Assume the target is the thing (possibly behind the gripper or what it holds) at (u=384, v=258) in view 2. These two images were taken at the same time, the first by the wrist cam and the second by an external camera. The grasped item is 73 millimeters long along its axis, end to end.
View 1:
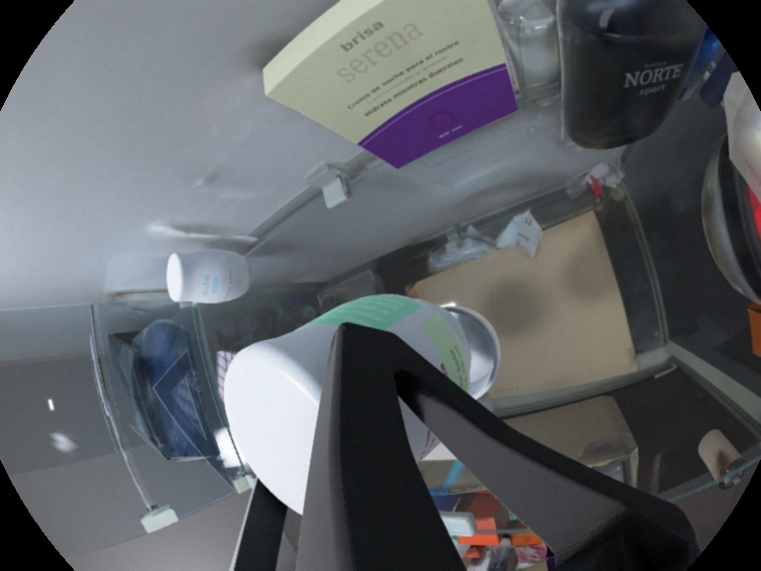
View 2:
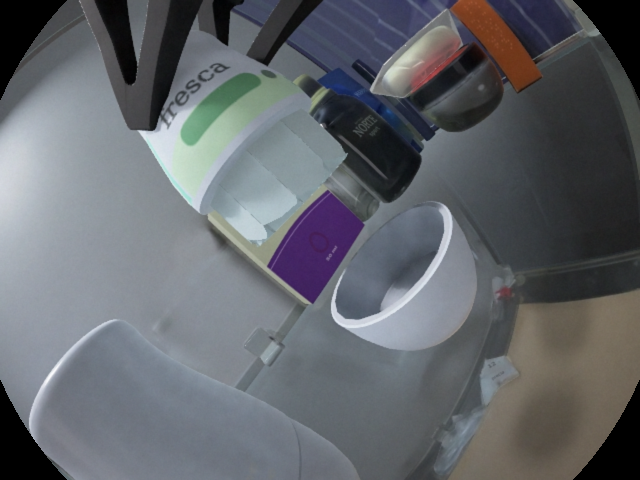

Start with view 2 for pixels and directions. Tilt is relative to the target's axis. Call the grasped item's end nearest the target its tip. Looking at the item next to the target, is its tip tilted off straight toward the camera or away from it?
Its tip is tilted off away from the camera.

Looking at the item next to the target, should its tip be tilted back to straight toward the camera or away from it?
Its tip should be tilted back toward the camera.

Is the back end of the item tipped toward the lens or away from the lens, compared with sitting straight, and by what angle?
Toward the lens, 2.5°

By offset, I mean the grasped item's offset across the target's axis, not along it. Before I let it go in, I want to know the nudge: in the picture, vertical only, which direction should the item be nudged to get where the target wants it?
Up

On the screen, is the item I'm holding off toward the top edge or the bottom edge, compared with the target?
bottom

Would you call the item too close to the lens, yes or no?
No

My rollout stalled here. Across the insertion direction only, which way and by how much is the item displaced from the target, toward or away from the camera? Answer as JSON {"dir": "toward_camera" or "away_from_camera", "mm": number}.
{"dir": "away_from_camera", "mm": 10.0}

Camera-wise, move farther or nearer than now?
Nearer

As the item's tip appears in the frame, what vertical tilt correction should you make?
Tip tilted up

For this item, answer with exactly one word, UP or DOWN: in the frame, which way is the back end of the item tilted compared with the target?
UP

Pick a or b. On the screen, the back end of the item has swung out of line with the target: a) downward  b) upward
b
